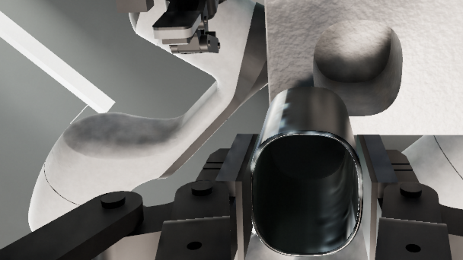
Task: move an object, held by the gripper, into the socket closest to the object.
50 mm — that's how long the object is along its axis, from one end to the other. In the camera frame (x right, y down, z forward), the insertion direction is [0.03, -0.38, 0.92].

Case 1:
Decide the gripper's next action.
Tilt the object's tail end 11.4 degrees away from the camera, pivoting on its leading end. Shift the object 19.9 mm right and 22.1 mm towards the camera. Then slide it straight in.
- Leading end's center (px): [307, 133]
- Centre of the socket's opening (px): [357, 70]
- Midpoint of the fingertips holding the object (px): [308, 171]
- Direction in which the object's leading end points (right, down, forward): [0.02, -0.19, 0.98]
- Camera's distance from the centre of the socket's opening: 18.2 cm
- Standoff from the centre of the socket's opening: 6.0 mm
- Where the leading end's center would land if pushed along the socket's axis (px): [308, 125]
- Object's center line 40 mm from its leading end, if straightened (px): [305, 204]
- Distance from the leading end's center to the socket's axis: 29.7 mm
